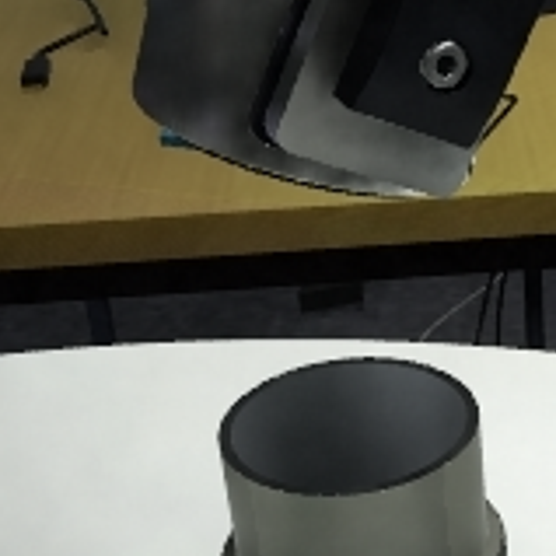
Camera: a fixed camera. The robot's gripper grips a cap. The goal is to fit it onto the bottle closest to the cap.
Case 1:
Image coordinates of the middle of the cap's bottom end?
[301, 141]
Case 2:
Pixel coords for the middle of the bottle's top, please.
[349, 421]
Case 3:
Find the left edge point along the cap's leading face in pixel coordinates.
[129, 101]
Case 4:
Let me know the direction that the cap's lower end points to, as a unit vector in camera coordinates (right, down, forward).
[-0.28, 0.90, 0.34]
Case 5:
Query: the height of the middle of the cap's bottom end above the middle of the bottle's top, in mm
35.1
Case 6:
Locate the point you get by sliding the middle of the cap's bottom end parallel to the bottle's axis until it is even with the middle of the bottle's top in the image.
[331, 401]
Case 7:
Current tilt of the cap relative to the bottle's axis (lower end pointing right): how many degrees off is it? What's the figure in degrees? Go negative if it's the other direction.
-19
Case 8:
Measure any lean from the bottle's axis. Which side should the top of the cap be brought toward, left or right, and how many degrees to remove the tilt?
Left, 19°
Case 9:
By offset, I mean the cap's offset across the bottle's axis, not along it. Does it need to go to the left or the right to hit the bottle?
right
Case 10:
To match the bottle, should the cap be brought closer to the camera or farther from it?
Closer
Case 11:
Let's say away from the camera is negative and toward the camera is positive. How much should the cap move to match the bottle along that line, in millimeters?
+5.3 mm
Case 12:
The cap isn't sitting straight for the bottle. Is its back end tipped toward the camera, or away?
Away
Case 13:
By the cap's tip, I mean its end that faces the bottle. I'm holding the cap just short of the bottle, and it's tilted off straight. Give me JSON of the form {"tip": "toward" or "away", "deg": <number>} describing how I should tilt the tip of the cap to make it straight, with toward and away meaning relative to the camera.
{"tip": "away", "deg": 6}
